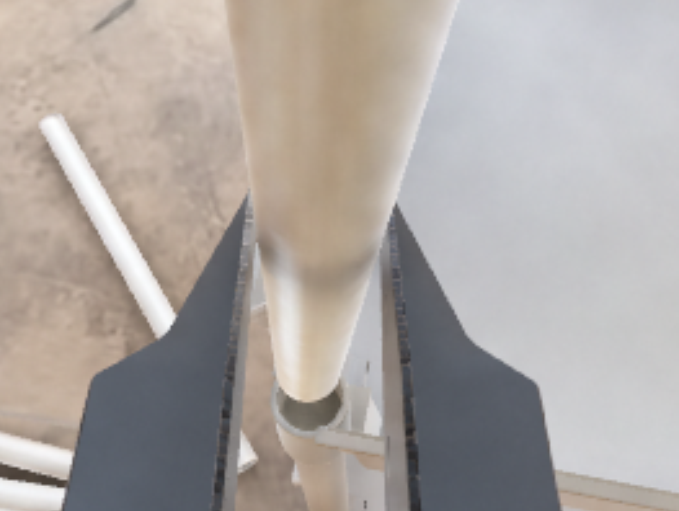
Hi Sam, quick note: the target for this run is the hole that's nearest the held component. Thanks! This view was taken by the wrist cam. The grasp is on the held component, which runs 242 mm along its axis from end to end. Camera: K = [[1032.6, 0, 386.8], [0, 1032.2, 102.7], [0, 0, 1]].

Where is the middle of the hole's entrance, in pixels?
[309, 397]
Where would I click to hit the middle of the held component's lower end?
[308, 368]
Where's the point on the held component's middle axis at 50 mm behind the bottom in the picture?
[311, 330]
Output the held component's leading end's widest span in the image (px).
67 px
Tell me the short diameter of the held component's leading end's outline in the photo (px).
65 px
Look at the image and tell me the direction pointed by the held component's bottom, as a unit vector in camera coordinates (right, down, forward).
[-0.08, 0.37, 0.93]
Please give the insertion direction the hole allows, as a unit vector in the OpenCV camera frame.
[-0.02, 0.50, 0.87]
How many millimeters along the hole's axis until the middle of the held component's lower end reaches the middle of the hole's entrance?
Hard to tell when looking along the axis: probably 0 to 21 mm. A side view would settle it.
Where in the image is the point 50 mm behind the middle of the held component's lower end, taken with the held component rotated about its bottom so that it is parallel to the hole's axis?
[295, 290]
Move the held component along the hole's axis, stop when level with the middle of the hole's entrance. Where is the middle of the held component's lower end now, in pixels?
[310, 384]
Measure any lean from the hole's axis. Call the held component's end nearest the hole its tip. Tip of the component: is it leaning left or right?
Left.
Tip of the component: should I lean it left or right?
Right.
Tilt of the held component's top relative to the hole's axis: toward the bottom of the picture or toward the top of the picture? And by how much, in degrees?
Down, 8°
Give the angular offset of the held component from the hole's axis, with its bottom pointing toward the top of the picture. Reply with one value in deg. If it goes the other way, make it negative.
8
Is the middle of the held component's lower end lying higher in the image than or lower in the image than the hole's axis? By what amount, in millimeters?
Higher, 3.0 mm
